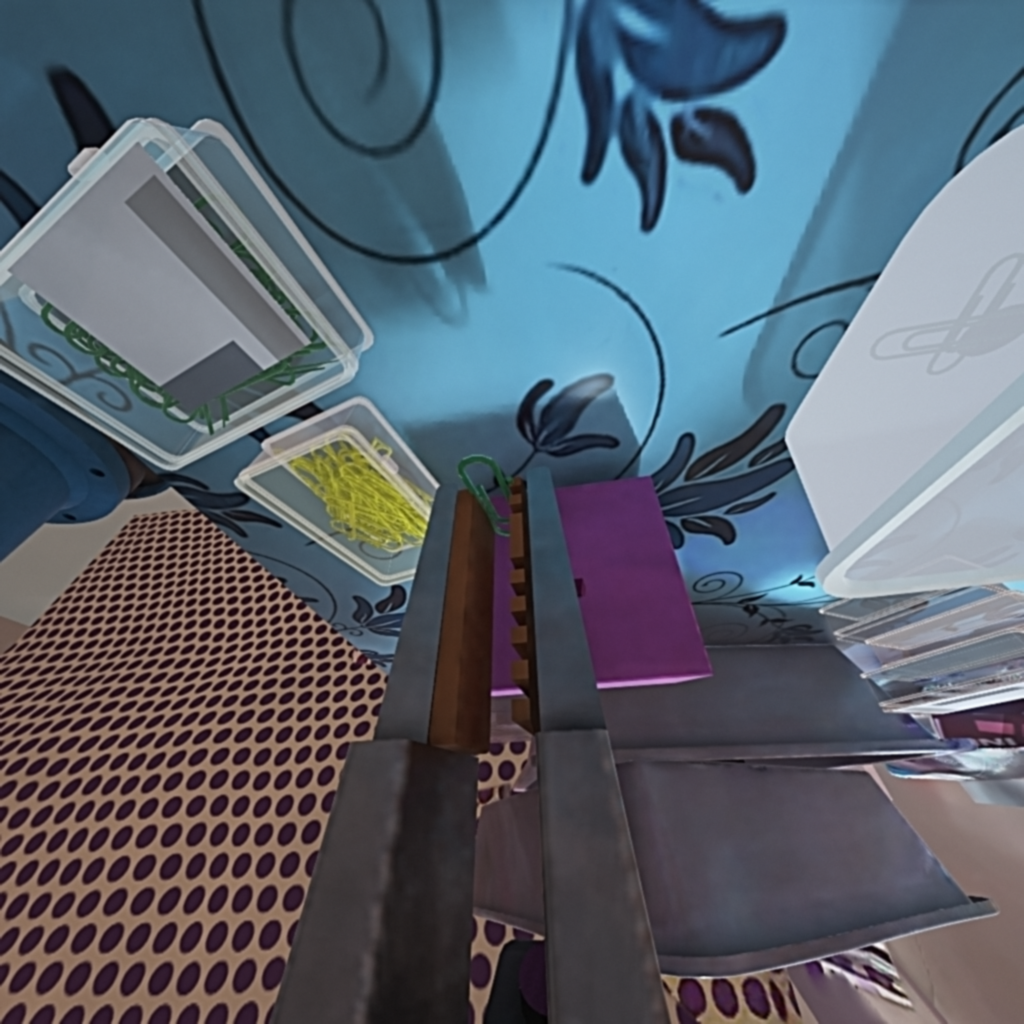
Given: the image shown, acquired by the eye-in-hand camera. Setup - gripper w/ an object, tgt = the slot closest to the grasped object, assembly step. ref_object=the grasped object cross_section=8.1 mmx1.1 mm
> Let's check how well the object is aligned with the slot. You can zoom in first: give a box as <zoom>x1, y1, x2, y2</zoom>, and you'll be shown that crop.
<zoom>430, 450, 620, 640</zoom>
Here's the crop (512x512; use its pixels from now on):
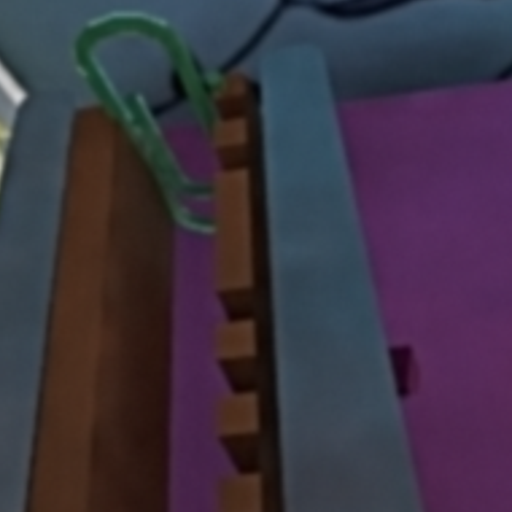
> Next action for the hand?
Swing the object's rear end 3° right, pivoting on its leading end. Shift the object 9.1 mm right and 5.1 mm toward the camera. Then push it straight in.
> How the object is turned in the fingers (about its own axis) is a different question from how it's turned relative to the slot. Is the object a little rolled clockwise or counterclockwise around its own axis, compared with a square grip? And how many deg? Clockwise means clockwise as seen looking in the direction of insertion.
1° clockwise
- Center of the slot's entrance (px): (362, 374)
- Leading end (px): (230, 227)
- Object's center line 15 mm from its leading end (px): (186, 140)
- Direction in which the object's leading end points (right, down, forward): [0.21, 0.46, 0.86]
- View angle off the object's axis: 27°
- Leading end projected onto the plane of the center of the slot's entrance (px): (272, 347)
